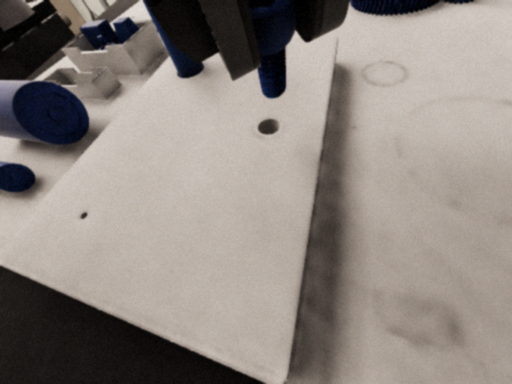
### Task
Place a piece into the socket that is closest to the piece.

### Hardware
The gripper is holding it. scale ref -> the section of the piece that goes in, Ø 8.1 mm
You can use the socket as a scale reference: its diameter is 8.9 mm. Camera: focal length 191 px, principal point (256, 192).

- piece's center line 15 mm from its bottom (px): (269, 49)
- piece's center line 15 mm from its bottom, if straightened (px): (269, 33)
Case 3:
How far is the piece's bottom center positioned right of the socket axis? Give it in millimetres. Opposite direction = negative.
+3
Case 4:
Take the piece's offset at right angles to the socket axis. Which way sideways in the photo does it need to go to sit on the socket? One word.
left
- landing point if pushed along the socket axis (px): (277, 126)
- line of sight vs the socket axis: 49.3 degrees
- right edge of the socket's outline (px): (279, 124)
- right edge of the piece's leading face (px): (286, 85)
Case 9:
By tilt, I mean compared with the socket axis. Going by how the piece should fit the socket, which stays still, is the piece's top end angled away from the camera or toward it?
The top end is angled 22.8 degrees toward the camera.
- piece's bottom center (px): (273, 88)
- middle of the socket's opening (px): (268, 126)
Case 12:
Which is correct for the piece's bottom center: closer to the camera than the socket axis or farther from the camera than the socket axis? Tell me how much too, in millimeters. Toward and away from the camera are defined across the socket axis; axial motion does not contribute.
1 mm closer
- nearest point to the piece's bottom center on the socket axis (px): (263, 88)
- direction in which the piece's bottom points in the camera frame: [0.17, 0.12, 0.98]
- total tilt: 22.9 degrees
